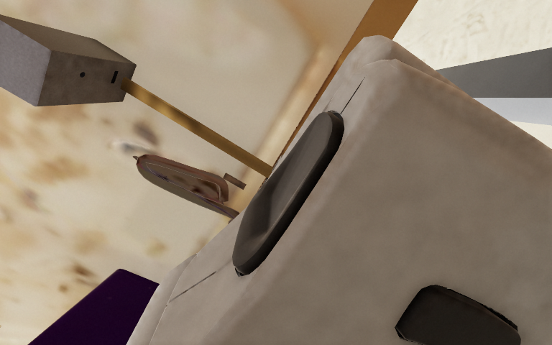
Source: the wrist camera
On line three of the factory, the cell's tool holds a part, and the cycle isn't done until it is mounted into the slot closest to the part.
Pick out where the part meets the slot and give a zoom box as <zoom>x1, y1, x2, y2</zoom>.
<zoom>80, 40, 180, 140</zoom>
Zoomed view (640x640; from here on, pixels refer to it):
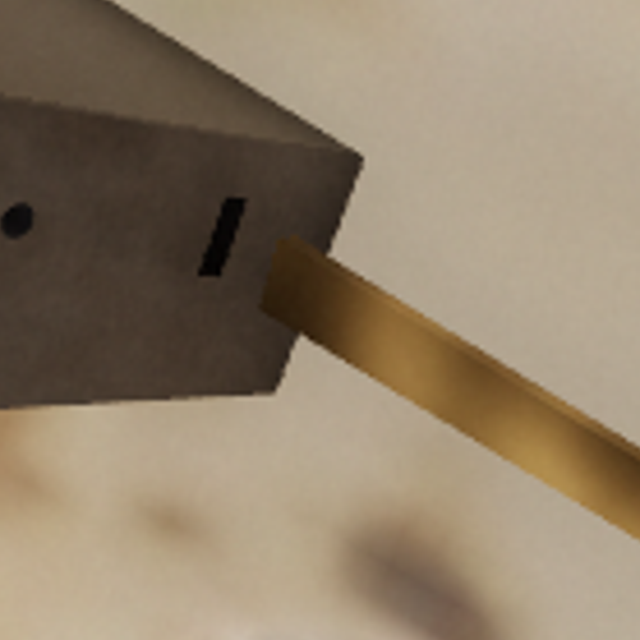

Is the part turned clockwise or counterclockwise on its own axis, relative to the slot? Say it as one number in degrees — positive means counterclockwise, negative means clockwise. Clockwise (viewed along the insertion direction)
7

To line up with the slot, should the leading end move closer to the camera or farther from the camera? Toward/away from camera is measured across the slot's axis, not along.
Closer

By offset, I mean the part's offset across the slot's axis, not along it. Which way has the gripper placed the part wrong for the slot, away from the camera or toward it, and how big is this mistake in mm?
Away from the camera, 3.2 mm.

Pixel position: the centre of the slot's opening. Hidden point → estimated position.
(222, 237)

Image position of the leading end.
(277, 273)

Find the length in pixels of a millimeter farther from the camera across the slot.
5.7

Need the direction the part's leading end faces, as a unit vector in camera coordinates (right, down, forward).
[-0.85, -0.52, -0.08]

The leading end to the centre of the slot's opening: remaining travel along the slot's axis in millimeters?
5.1 mm

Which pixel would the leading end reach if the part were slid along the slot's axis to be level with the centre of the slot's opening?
(237, 248)

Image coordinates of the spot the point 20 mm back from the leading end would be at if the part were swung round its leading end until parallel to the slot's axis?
(433, 367)

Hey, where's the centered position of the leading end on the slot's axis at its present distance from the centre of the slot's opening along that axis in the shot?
(264, 262)
